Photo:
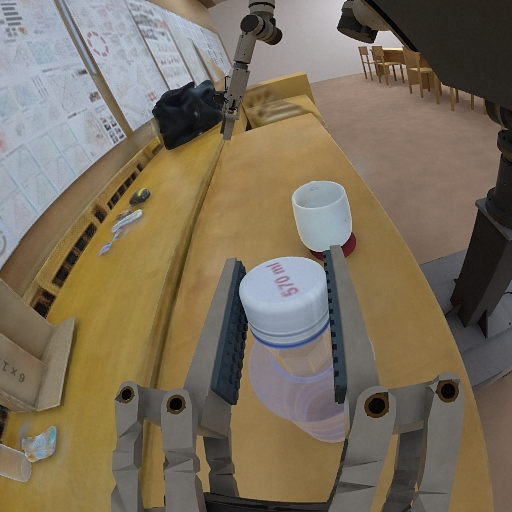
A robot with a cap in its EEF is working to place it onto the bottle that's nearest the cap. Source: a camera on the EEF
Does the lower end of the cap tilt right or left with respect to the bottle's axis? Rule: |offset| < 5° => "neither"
Left

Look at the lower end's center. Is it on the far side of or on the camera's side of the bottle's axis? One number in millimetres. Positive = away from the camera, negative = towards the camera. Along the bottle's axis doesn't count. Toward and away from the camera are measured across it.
+3

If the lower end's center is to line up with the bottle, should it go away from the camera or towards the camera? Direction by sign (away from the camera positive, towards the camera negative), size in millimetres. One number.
-3

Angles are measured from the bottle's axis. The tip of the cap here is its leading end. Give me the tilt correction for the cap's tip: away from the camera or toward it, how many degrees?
Away from the camera, 12.0°

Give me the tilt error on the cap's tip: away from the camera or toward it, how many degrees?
Toward the camera, 12.0°

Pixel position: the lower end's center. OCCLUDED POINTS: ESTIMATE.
(290, 318)

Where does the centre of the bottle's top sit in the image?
(294, 332)

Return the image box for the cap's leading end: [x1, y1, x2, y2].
[250, 292, 330, 350]

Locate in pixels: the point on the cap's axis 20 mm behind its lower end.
(281, 279)

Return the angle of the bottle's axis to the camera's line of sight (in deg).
30.6°

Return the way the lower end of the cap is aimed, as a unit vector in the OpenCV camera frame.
[0.23, 0.85, 0.47]

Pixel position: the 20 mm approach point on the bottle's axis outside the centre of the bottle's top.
(282, 307)

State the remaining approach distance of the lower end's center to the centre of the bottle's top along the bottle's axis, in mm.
6 mm

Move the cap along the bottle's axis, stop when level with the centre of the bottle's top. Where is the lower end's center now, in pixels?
(293, 325)
